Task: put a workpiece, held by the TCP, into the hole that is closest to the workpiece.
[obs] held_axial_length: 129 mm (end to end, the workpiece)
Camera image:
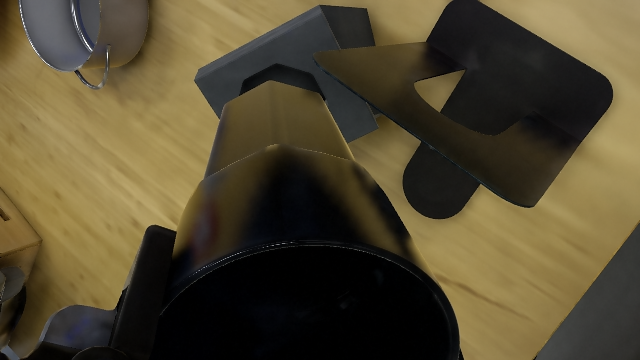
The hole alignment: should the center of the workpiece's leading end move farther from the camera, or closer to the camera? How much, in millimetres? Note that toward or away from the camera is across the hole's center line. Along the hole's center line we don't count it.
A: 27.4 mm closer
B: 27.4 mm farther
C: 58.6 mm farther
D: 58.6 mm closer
B

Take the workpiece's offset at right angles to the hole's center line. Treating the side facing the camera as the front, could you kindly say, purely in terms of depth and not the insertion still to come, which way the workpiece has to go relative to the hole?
Toward the back

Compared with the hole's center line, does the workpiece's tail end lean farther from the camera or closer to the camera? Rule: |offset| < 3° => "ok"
ok

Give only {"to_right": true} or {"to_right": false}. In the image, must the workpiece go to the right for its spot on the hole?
{"to_right": true}

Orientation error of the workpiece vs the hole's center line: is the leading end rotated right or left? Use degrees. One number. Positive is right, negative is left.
-3

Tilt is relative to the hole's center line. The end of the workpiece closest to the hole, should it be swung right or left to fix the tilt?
It should be swung right.

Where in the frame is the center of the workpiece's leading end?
(277, 139)

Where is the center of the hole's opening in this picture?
(281, 108)

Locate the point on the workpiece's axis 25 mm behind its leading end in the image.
(280, 166)

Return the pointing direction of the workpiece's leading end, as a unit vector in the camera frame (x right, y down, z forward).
[-0.11, -0.49, 0.86]

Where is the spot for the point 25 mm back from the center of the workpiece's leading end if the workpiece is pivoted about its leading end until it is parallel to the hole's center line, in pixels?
(277, 166)

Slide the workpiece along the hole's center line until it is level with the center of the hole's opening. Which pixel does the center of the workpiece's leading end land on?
(278, 66)
